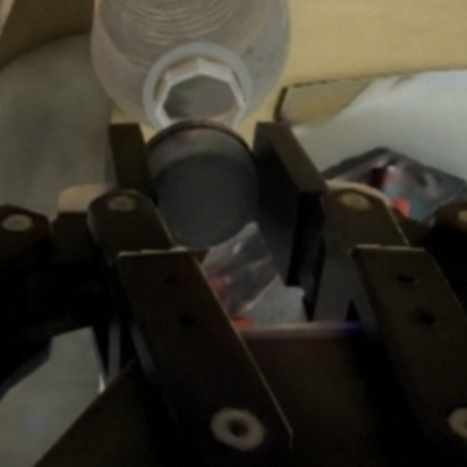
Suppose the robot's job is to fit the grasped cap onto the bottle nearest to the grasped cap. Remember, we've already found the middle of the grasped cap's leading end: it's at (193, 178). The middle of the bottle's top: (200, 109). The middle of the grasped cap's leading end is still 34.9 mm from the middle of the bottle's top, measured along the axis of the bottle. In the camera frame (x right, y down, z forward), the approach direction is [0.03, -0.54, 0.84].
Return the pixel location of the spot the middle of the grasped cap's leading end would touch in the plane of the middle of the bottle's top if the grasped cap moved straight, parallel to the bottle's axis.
(183, 109)
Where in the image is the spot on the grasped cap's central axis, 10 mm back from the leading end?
(200, 198)
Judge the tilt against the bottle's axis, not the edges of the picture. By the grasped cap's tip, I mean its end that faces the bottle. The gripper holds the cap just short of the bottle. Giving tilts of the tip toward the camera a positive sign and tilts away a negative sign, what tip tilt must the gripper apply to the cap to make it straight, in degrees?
+4°
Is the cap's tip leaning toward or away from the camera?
It's leaning away from the camera.
